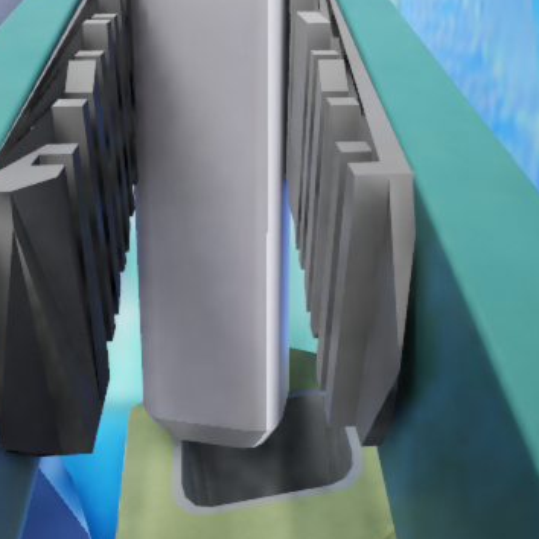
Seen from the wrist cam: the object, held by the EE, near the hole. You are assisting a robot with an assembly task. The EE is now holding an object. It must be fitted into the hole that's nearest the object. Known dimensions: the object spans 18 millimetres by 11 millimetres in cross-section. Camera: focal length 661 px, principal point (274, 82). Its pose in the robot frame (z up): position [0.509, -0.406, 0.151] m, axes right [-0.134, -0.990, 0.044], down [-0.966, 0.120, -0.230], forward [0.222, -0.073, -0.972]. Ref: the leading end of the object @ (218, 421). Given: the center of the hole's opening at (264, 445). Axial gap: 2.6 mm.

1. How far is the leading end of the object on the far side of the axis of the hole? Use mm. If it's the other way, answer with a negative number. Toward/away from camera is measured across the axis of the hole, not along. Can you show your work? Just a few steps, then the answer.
Leading end at (218, 421), hole at (264, 445)
Gap along the axis ≈ 2.6 mm
Pushed straight in, it lands at (220, 436)
Its miss has a component of 18.0 px farther from the camera
Scale that way ≈ 6.18 px/mm
Offset = 18.0 / 6.18 = 2.9 mm
So: 2.9

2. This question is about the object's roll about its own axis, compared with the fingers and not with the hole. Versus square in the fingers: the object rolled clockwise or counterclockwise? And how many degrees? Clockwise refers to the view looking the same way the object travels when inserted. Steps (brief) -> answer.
Across its leading end, its midline runs from (161, 413) to (275, 429)
Square in the fingers, that would run from (158, 423) to (276, 418)
So it's rolled about 14° clockwise
So: Clockwise, 14°

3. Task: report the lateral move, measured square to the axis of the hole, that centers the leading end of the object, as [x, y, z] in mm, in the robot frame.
[-1.3, -5.7, 2.2]

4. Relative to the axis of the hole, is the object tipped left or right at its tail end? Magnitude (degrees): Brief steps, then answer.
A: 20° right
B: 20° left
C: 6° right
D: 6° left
Leading end at (218, 421)
50 mm back along its center line: (211, 46)
If it were straight, that would be at (163, 57)
The difference has a component of 49.4 px right
At about 9.03 px/mm, that's 49.4 / 9.03 = 5.5 mm
Its tail end leans asin(5.5 / 50) = 6° that way, so its leading end points left
So: C

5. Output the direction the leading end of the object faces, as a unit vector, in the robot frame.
[-0.89, 0.11, -0.44]

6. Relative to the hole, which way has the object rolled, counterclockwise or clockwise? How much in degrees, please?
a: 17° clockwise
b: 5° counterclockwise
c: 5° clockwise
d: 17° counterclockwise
a

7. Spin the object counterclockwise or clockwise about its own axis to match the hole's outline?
Counterclockwise

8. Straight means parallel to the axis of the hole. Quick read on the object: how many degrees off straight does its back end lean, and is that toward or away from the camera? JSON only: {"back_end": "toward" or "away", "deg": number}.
{"back_end": "away", "deg": 4}

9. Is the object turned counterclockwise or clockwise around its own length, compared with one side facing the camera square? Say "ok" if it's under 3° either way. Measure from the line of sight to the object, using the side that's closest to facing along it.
Clockwise

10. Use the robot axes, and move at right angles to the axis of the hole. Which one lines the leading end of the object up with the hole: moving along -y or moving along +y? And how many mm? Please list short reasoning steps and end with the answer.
Move right ≈ 5.6 mm, along [0.03, -1.00, -0.04]
Move farther from the camera ≈ -2.9 mm, along [0.51, 0.05, -0.86]
y: 5.6 × -1.0 + -2.9 × 0.05 = -5.7 mm
So: -y, 5.7 mm
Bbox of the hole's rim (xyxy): [181, 390, 360, 512]
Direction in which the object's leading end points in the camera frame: [0.00, 0.97, 0.23]
